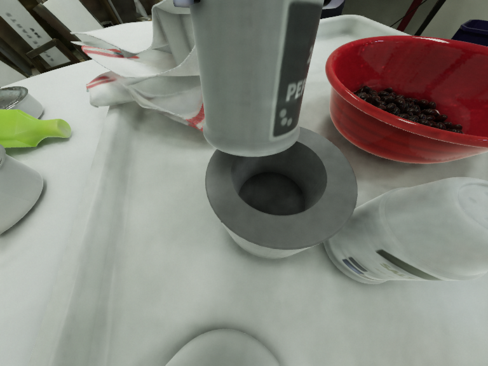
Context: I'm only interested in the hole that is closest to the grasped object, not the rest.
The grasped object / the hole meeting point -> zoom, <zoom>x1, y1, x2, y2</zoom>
<zoom>100, 10, 400, 310</zoom>
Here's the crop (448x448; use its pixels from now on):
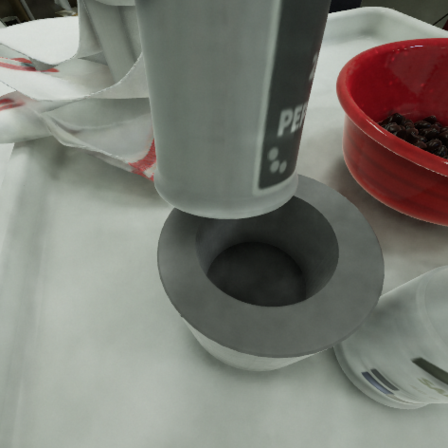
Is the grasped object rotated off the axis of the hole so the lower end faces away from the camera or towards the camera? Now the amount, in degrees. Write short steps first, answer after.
If it were straight, the grasped object would be seen about 51° from end-on
It's seen about 63° from end-on
Its tail end leans 63 - 51 = 12° away from the camera, so its lower end points towards the camera
Answer: Towards, 12°
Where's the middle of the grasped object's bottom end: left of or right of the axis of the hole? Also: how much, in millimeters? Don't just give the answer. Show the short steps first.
Lower end at (225, 178), hole at (264, 238)
Gap along the axis ≈ 14.8 mm
Pushed straight in, it lands at (226, 208)
Its miss has a component of 40.5 px left
Scale that way ≈ 2.67 px/mm
Offset = 40.5 / 2.67 = 15.2 mm
Answer: Left, 15.2 mm
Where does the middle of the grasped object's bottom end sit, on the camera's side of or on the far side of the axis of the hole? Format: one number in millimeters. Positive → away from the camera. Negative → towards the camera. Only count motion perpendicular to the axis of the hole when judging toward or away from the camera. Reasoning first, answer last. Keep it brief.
Lower end at (225, 178), hole at (264, 238)
Gap along the axis ≈ 14.8 mm
Pushed straight in, it lands at (226, 208)
Its miss has a component of 27.6 px away from the camera
Scale that way ≈ 2.07 px/mm
Offset = 27.6 / 2.07 = 13.3 mm
Answer: 13.3
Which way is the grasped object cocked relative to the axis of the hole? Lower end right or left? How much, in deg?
Left, 2°
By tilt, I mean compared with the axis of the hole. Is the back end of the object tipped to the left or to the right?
right
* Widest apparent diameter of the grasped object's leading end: 141 px
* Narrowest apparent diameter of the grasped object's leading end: 69 px
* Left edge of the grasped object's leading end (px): (158, 173)
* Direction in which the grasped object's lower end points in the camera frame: [0.00, 0.68, 0.73]
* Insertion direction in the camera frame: [0.06, 0.51, 0.86]
